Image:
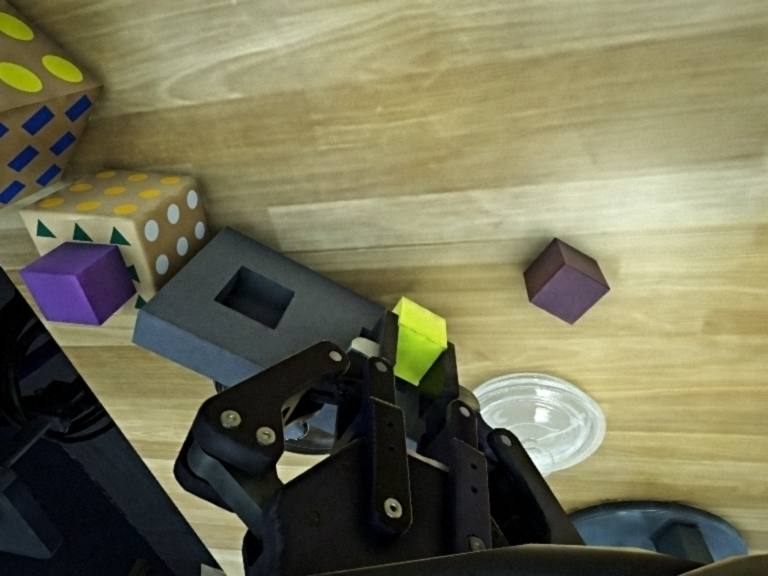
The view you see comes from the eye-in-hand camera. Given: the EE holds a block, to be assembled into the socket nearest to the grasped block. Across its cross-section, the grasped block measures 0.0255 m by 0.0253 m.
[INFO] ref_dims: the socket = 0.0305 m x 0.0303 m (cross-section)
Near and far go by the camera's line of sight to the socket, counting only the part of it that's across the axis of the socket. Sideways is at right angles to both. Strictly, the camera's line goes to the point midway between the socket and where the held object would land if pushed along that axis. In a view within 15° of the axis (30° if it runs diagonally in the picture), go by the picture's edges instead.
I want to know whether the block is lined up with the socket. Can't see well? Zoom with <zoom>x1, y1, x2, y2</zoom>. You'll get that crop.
<zoom>330, 310, 460, 440</zoom>
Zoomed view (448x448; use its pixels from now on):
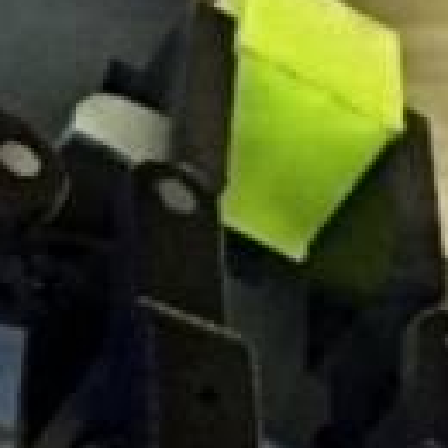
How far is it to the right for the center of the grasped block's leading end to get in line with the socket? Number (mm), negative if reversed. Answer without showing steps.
-5.5
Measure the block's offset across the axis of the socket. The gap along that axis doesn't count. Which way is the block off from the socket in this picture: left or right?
right
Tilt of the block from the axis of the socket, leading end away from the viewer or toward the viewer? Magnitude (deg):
8° toward
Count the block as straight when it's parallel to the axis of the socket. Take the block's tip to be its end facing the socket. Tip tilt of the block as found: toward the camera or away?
As found, the tip is tilted 8° toward the camera.
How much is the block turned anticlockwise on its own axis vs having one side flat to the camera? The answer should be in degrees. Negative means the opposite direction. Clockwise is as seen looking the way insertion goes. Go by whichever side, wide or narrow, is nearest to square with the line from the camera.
17
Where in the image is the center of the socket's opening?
(181, 167)
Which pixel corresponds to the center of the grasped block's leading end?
(227, 169)
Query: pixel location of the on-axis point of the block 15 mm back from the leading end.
(281, 96)
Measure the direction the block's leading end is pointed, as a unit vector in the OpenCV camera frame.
[-0.49, 0.76, 0.43]
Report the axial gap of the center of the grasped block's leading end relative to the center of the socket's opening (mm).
5.3
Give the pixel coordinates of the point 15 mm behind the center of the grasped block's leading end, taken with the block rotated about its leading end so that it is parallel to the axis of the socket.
(278, 105)
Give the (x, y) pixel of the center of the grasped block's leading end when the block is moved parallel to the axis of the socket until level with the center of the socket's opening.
(210, 190)
